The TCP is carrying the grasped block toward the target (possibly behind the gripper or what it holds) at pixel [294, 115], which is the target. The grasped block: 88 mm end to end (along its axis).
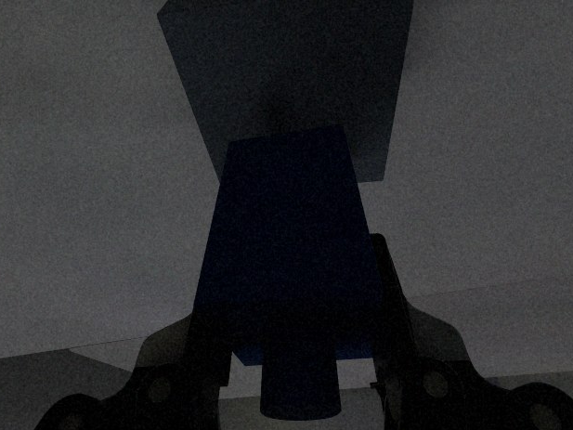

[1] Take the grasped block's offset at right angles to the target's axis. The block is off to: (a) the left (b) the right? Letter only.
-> a
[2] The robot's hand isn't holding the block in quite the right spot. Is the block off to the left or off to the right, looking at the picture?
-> It's off to the left.
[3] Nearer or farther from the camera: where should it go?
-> nearer
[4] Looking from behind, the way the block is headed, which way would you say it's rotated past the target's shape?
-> Counterclockwise.
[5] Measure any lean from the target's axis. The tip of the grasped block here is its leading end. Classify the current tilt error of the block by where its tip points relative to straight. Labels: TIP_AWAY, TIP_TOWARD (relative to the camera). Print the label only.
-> TIP_AWAY
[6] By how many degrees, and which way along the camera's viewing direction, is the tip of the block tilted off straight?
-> 3° away from the camera
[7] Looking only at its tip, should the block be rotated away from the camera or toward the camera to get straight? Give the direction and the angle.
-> Toward the camera, 3°
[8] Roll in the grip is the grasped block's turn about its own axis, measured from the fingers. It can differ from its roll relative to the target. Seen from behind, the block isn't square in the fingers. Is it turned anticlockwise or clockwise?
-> anticlockwise
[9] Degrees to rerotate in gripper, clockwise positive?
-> +5°
